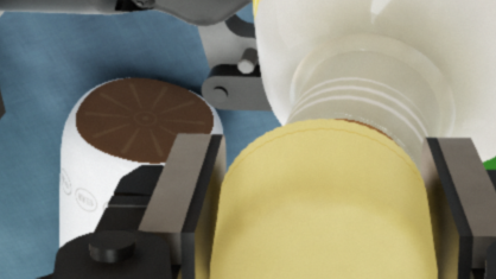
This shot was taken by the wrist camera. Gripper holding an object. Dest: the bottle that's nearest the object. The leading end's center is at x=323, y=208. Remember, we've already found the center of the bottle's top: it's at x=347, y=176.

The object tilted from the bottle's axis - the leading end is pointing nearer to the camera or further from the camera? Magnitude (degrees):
8° further

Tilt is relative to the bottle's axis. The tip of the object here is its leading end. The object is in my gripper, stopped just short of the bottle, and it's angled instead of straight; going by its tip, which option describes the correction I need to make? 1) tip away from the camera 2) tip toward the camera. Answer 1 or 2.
2

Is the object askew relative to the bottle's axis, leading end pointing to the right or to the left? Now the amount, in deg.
11° left

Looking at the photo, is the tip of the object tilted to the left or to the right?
To the left.

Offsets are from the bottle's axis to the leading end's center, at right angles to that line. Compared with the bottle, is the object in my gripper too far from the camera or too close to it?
It's too close to the camera.

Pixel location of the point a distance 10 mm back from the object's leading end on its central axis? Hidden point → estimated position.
x=323, y=250

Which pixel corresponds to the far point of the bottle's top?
x=327, y=232

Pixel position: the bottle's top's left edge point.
x=272, y=150

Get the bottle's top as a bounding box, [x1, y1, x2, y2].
[271, 111, 425, 238]

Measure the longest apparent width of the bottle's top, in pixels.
157

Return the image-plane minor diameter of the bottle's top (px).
122

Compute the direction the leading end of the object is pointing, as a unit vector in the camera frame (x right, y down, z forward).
[0.00, -0.42, 0.91]

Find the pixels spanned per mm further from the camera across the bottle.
4.7

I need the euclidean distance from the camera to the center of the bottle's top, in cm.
17.4 cm

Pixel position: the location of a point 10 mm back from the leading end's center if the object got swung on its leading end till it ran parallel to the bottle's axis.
x=306, y=253

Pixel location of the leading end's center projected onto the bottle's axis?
x=323, y=247

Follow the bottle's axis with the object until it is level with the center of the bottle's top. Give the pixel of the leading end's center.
x=347, y=139
